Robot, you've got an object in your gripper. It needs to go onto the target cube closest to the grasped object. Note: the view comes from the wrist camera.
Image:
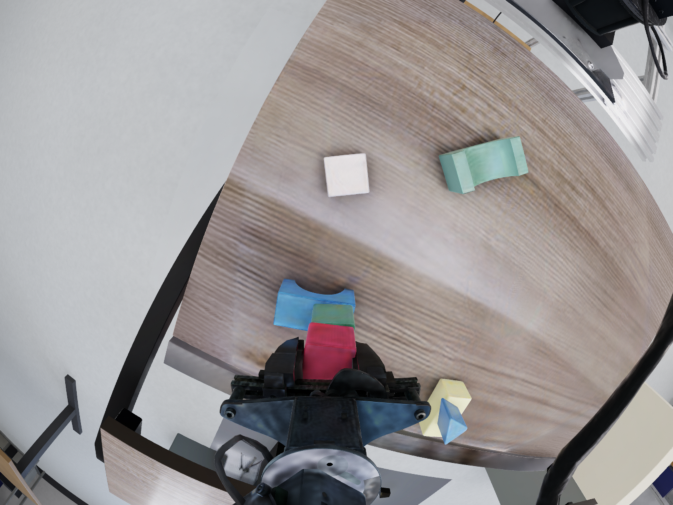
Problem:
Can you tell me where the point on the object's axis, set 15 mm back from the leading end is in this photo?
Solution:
(328, 355)

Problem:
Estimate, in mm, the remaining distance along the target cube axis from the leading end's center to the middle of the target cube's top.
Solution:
1.6 mm

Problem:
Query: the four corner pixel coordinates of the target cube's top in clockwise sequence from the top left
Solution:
(310, 322), (355, 323), (352, 360), (310, 358)

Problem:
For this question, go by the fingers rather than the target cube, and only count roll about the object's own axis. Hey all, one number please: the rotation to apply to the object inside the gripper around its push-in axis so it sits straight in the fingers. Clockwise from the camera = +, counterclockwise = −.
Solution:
-7.5°

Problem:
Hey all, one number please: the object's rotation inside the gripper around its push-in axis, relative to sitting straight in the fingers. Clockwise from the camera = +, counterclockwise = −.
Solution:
7.5°

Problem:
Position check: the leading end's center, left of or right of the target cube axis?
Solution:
Left

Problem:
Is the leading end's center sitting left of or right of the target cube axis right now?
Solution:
Left

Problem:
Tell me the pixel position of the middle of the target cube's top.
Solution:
(332, 342)

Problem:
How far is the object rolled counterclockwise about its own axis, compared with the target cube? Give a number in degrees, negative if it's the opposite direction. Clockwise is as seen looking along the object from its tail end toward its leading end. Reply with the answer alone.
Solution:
-6.5

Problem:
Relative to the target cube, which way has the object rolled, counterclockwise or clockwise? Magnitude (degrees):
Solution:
6.5 degrees clockwise

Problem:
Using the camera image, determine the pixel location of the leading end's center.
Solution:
(328, 343)

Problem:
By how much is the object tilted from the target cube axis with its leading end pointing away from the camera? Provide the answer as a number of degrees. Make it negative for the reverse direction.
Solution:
+3.6

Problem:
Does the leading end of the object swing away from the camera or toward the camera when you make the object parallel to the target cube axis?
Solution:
Toward

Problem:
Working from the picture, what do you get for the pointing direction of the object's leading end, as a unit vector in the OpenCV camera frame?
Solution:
[-0.02, -0.21, 0.98]

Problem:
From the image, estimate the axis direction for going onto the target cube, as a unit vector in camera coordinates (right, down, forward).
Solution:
[0.00, -0.27, 0.96]
